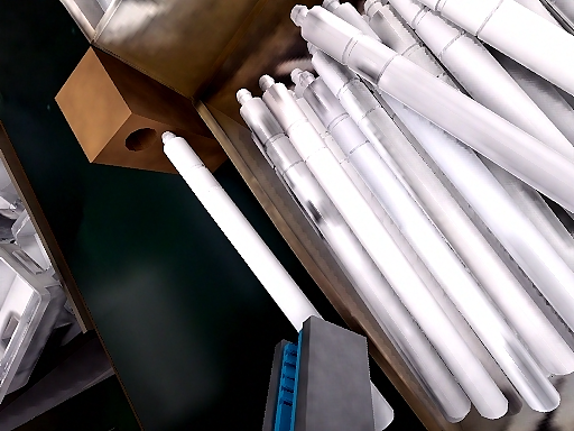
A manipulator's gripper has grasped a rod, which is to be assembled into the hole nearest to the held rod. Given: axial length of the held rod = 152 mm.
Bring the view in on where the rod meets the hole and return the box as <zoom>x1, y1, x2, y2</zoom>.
<zoom>100, 90, 240, 230</zoom>
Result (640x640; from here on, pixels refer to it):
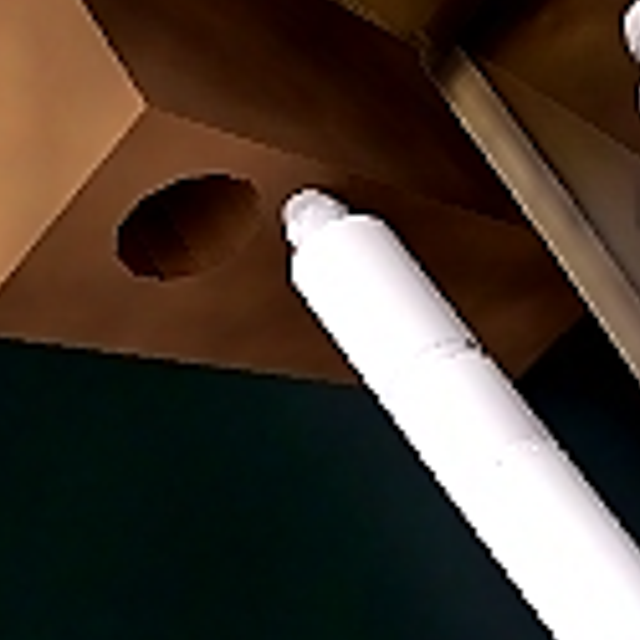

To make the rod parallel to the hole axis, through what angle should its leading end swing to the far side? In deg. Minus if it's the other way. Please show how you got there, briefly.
If it were straight, the rod would be seen about 55° from end-on
It's seen about 47° from end-on
Its rear end leans 55 - 47 = 8° to the near side, so its leading end points to the far side
So: -8

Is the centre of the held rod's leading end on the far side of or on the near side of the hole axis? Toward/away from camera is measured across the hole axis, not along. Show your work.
Leading end at (306, 209), hole at (192, 228)
Gap along the axis ≈ 1.8 mm
Pushed straight in, it lands at (298, 197)
Its miss has a component of 20.8 px to the far side
Scale that way ≈ 5.88 px/mm
Offset = 20.8 / 5.88 = 3.5 mm
So: far side

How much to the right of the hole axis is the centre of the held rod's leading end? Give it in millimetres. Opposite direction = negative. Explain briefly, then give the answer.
Leading end at (306, 209), hole at (192, 228)
Gap along the axis ≈ 1.8 mm
Pushed straight in, it lands at (298, 197)
Its miss has a component of 107.1 px right
Scale that way ≈ 9.62 px/mm
Offset = 107.1 / 9.62 = 11.1 mm
So: 11.1
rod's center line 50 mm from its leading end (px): (553, 535)
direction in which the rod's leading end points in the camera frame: [-0.61, -0.72, 0.34]
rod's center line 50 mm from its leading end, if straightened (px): (541, 579)
